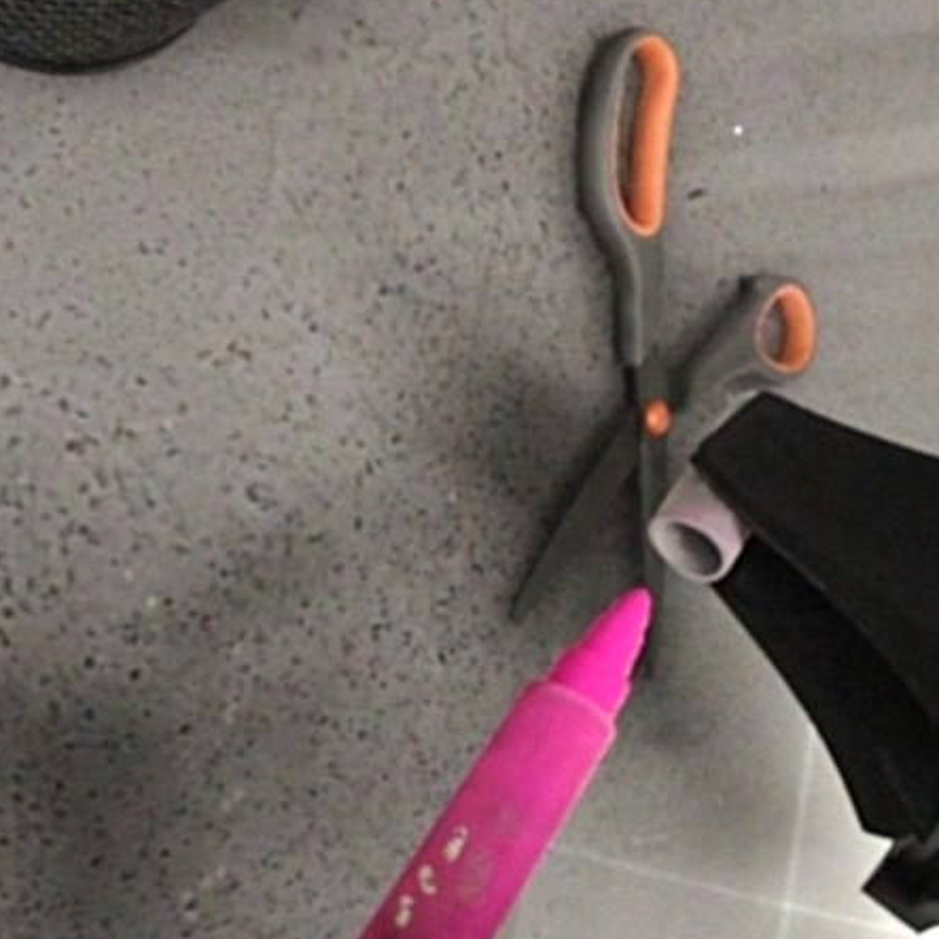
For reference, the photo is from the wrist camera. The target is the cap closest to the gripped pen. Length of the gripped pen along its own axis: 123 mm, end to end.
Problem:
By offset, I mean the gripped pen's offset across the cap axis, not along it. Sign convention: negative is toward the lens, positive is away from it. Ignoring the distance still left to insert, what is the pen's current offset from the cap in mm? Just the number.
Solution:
1.6
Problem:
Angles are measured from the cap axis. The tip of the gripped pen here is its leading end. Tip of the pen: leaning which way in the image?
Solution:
Left
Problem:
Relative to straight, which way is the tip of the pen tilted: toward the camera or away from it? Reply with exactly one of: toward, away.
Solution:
away
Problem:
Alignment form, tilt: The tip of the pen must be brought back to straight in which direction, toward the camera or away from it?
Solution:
The tip must be brought back 2° toward the camera.
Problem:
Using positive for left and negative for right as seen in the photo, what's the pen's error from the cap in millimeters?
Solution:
+2.4 mm
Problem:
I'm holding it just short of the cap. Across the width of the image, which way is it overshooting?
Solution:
To the left.
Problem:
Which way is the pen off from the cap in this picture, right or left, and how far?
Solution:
Left, 2.4 mm
